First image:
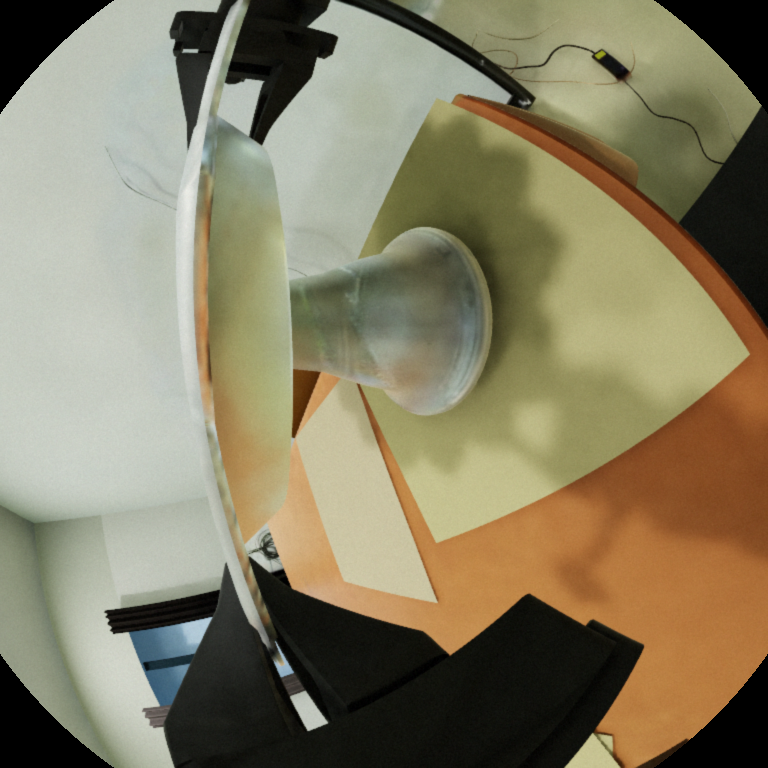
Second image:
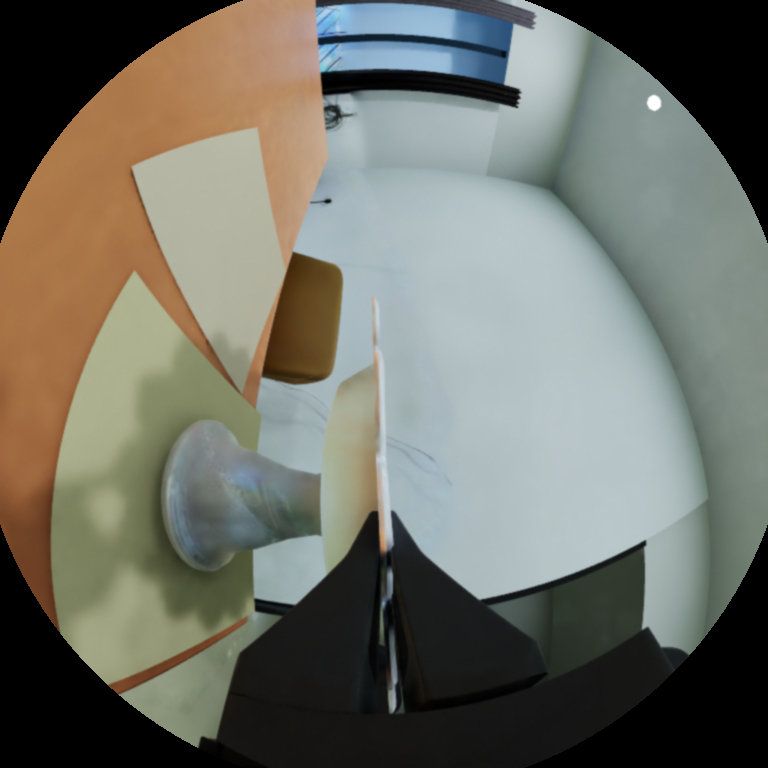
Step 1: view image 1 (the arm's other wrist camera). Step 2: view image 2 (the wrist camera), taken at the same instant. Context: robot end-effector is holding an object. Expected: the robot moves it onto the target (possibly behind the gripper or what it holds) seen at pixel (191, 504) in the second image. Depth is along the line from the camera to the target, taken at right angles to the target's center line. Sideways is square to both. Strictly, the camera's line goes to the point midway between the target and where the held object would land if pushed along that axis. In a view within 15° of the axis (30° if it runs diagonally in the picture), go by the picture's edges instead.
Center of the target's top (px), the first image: [445, 323]
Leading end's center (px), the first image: [418, 321]
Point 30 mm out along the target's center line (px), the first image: [415, 323]
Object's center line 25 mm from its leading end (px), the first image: [391, 321]
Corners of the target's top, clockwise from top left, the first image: [436, 97], [751, 354], [435, 543], [330, 321]
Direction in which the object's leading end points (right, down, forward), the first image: [0.83, -0.12, 0.54]
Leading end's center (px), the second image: [209, 495]
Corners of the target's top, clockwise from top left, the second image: [135, 269], [262, 415], [255, 611], [78, 695]
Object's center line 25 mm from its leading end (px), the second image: [232, 498]
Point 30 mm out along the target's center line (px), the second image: [217, 509]
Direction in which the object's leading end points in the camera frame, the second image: [-1.00, 0.03, -0.04]
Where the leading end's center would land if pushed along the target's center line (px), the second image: [200, 494]
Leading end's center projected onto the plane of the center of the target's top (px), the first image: [430, 321]
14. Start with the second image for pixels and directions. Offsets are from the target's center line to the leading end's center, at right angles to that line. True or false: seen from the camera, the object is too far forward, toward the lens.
False
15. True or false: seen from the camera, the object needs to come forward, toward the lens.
True
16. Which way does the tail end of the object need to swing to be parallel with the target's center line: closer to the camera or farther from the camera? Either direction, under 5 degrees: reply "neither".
neither
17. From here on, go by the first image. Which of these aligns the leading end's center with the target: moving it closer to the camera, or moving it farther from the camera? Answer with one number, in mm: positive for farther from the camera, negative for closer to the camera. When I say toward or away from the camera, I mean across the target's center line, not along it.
-18
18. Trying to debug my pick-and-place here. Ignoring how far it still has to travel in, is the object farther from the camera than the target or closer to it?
Farther
